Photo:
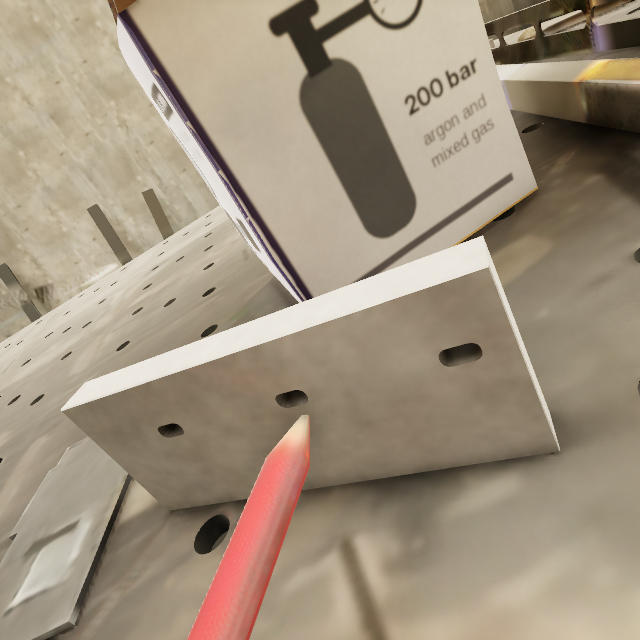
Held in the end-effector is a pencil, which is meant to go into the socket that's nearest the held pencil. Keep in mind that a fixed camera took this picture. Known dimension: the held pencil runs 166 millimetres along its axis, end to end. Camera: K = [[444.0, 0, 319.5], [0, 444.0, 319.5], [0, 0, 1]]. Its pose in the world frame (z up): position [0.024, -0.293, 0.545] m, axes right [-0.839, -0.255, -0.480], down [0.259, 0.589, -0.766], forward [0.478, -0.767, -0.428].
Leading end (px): (305, 416)
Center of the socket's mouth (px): (291, 399)
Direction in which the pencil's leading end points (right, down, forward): [0.29, -0.64, 0.71]
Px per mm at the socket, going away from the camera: 2.2
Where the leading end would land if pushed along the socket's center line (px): (311, 395)
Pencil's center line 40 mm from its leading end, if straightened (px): (261, 558)
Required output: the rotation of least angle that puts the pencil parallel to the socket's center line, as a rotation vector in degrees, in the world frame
[3, 0, 7]
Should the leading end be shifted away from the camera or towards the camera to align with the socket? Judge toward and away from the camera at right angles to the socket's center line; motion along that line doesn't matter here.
Away
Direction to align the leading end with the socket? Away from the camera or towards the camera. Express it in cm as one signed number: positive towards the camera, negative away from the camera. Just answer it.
-0.4
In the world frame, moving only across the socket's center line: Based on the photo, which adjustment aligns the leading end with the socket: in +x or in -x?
+x
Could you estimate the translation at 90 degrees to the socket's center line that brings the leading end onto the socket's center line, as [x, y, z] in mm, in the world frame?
[6.9, 0.4, 0.5]
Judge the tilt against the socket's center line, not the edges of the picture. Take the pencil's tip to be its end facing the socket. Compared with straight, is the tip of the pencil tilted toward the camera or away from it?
The tip is tilted 7° toward the camera.
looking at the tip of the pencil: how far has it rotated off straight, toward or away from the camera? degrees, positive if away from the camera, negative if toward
-7°
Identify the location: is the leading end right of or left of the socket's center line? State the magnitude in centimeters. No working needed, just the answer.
Right, 0.5 cm
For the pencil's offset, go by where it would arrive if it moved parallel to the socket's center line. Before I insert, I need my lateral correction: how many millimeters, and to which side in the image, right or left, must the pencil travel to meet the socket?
5 mm, left
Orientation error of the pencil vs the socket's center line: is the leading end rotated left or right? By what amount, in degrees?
Right, 4°
